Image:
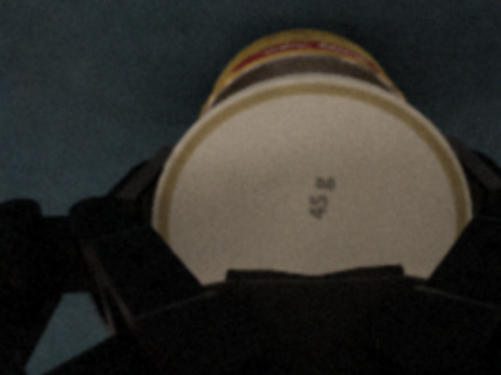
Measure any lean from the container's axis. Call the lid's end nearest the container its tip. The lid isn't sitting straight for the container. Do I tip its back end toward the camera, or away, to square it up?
Away
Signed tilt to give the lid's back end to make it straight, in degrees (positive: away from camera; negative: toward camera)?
+11°
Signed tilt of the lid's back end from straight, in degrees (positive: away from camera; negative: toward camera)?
-11°
